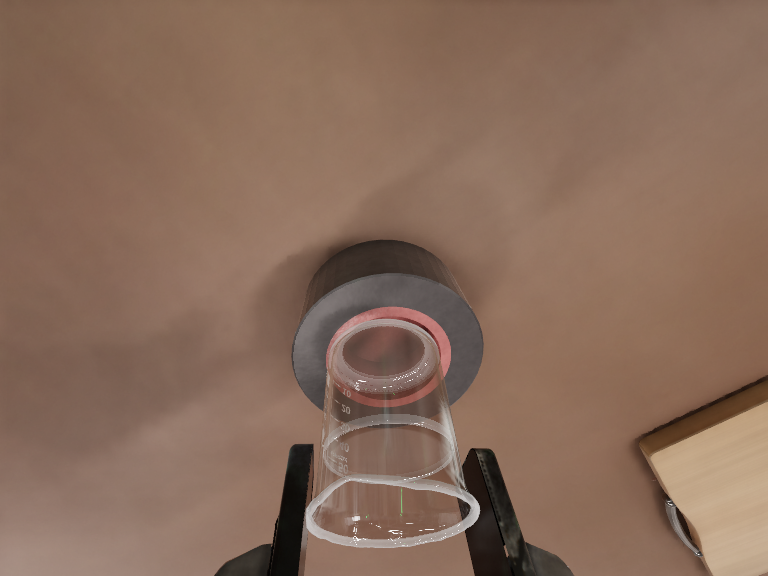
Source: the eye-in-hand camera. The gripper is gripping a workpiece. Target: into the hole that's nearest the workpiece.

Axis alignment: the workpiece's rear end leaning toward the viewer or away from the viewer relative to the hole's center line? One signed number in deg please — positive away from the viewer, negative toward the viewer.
+13

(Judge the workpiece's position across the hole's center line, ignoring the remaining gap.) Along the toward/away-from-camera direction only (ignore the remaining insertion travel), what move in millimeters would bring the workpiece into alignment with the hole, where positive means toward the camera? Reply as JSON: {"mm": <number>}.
{"mm": -9}

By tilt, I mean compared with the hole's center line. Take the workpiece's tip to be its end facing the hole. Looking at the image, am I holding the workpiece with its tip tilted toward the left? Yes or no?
No

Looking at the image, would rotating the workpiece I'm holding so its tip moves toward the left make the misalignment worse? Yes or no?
No

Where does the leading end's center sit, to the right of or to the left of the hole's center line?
left

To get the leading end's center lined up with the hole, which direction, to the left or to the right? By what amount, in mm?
2 mm right

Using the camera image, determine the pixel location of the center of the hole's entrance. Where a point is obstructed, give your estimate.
[389, 360]

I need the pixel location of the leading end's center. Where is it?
[383, 351]

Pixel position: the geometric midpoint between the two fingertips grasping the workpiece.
[385, 454]

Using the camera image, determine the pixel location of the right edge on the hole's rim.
[440, 354]

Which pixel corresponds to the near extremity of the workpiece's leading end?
[378, 316]

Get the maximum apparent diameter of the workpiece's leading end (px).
100

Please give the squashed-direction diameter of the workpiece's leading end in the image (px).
64

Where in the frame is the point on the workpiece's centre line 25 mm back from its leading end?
[386, 407]

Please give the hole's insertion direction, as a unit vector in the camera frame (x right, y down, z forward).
[-0.07, -0.46, 0.89]

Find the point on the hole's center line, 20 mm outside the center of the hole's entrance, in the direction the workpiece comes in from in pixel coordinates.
[393, 394]

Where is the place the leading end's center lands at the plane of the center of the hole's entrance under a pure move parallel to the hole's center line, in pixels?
[383, 344]

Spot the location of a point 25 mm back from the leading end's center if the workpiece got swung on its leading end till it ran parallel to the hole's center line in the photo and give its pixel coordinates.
[389, 395]

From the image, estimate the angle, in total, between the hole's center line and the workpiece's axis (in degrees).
13
